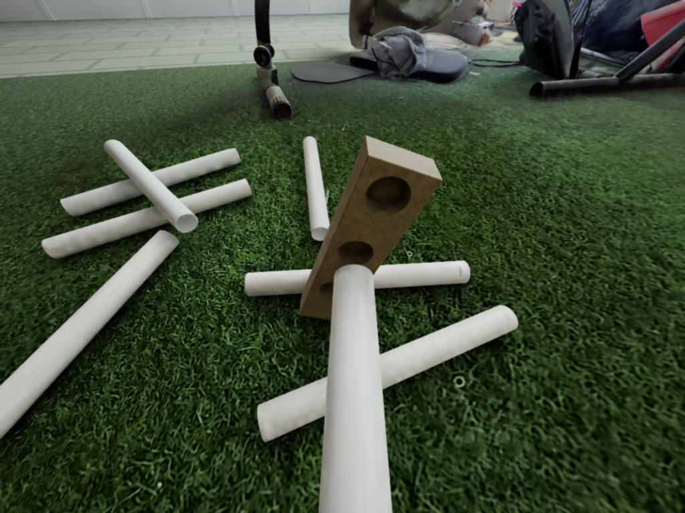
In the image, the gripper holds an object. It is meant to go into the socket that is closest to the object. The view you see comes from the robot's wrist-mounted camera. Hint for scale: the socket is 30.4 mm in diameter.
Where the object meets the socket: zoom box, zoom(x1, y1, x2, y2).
zoom(190, 180, 460, 450)
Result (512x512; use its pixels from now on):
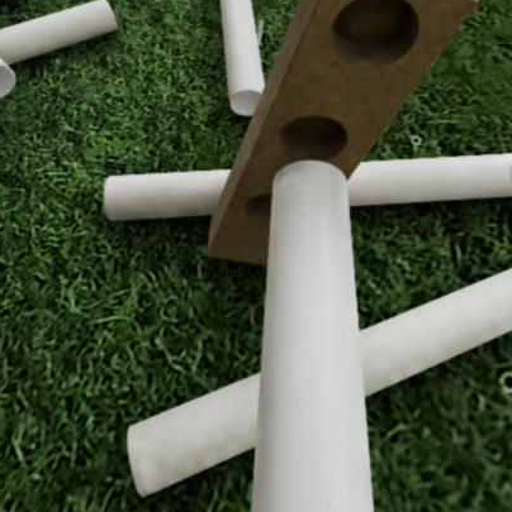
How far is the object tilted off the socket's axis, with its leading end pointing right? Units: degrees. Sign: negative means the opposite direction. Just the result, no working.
+1
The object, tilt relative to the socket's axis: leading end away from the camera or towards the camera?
away
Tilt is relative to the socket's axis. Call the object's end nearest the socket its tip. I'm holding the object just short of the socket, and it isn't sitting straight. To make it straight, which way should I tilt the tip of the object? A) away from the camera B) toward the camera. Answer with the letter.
B
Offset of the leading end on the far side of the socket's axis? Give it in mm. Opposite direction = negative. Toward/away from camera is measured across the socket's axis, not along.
0
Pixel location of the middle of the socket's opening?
[312, 140]
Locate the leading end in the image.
[309, 185]
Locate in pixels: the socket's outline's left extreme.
[277, 141]
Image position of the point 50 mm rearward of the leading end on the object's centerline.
[310, 301]
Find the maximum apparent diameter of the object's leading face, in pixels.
74 px
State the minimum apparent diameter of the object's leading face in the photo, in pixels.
48 px
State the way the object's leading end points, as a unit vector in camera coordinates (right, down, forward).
[0.03, -0.70, 0.71]
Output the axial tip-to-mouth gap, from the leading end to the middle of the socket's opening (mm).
24 mm
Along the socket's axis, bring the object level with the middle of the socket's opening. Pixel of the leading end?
[308, 140]
